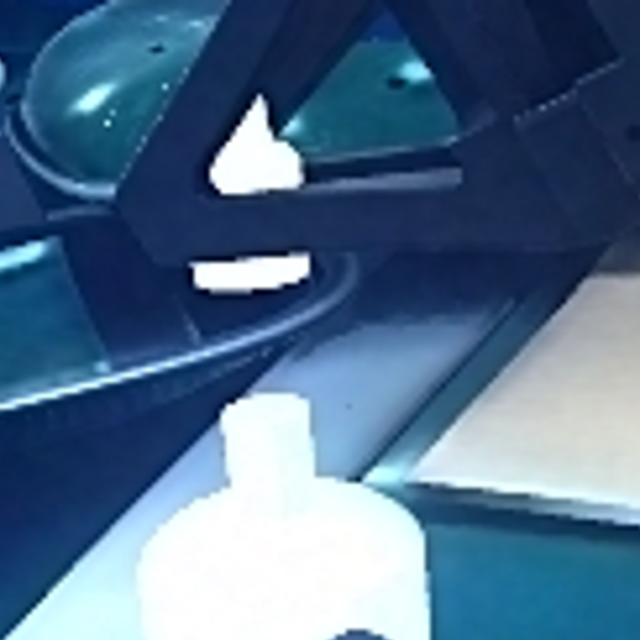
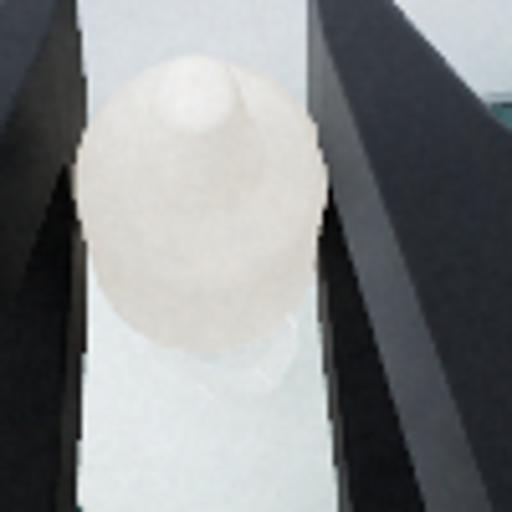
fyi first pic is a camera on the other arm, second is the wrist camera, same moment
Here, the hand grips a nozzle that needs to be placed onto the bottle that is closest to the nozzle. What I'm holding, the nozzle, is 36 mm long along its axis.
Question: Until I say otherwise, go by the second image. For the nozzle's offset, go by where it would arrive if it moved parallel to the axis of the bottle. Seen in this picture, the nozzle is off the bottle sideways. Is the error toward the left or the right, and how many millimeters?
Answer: Toward the right, 2 mm
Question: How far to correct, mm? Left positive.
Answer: 2 mm
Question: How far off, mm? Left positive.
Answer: -2 mm
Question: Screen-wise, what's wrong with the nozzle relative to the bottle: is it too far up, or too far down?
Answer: It's too far up on the screen.
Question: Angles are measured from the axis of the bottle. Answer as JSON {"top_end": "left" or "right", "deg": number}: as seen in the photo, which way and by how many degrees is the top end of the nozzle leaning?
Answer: {"top_end": "right", "deg": 5}
